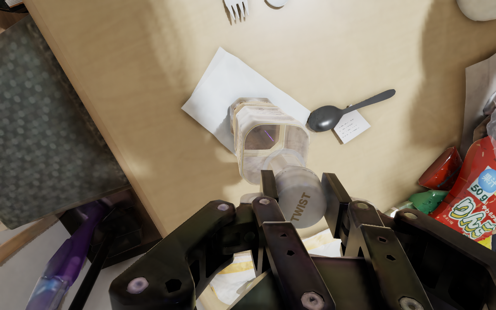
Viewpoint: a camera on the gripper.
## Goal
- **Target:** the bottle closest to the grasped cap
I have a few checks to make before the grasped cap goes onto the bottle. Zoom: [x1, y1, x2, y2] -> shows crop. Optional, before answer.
[240, 130, 340, 230]
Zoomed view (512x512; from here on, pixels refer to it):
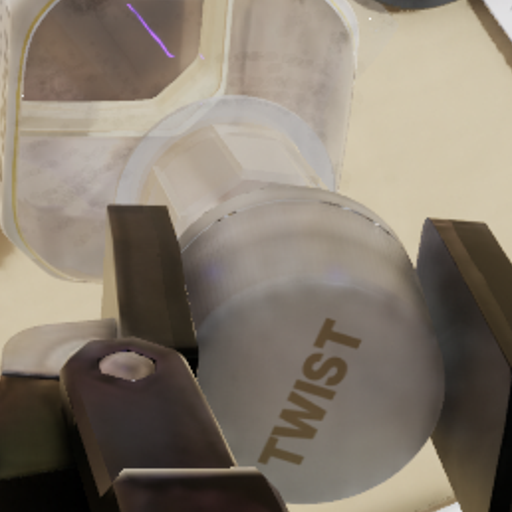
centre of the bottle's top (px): (260, 261)
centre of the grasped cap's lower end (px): (284, 303)
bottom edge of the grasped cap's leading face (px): (276, 415)
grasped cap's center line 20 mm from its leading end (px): (309, 391)
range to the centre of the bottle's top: 18.5 cm
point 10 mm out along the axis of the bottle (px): (281, 294)
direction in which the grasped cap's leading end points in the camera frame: [0.02, -0.36, 0.93]
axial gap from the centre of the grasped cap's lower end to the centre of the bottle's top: 12.2 mm
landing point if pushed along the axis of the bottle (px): (258, 262)
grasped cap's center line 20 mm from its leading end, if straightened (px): (334, 384)
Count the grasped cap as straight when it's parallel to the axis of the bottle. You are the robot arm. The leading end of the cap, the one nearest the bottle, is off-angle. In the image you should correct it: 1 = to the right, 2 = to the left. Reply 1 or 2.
2
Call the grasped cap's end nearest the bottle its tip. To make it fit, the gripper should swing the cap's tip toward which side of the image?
Left
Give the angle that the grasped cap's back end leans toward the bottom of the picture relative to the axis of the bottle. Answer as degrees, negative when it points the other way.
2
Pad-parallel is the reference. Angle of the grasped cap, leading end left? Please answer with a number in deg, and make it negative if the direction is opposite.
0
